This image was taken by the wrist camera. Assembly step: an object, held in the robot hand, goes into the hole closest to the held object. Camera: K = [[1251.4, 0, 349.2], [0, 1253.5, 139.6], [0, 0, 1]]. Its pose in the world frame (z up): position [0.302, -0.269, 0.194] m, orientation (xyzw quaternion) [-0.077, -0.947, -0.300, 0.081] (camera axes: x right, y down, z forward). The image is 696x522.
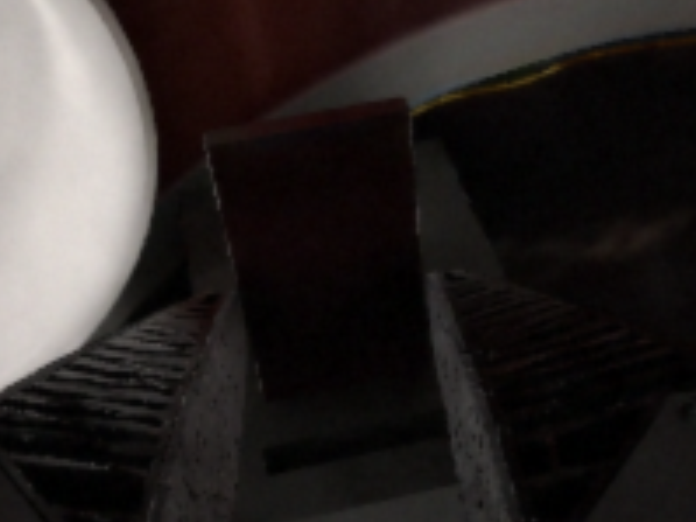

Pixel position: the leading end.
(346, 382)

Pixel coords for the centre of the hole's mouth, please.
(360, 440)

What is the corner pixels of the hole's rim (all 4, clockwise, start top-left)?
(262, 448), (449, 406), (458, 433), (267, 476)

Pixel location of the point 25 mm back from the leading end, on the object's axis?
(331, 278)

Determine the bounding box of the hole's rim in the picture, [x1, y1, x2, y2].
[262, 406, 458, 476]

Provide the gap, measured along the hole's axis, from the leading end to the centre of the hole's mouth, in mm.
2.7

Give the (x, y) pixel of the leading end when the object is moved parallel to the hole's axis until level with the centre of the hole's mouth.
(348, 394)

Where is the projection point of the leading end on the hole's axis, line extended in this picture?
(358, 428)

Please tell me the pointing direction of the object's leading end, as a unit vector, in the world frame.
[-0.02, 0.99, -0.15]

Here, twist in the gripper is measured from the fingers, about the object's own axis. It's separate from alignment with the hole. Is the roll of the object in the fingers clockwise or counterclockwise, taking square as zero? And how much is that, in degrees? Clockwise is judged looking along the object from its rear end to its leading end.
7 deg counterclockwise

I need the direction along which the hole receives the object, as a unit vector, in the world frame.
[0.00, 1.00, 0.00]

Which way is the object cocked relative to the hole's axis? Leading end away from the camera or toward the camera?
Away

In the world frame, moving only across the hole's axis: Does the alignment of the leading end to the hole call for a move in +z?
Yes

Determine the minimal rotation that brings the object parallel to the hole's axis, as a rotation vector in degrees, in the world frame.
[9, 0, -1]

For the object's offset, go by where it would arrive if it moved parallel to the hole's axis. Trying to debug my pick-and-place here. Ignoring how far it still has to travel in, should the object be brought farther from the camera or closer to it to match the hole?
Closer

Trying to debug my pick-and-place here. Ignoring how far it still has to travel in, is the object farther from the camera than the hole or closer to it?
Farther

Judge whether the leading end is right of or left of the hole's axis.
Left
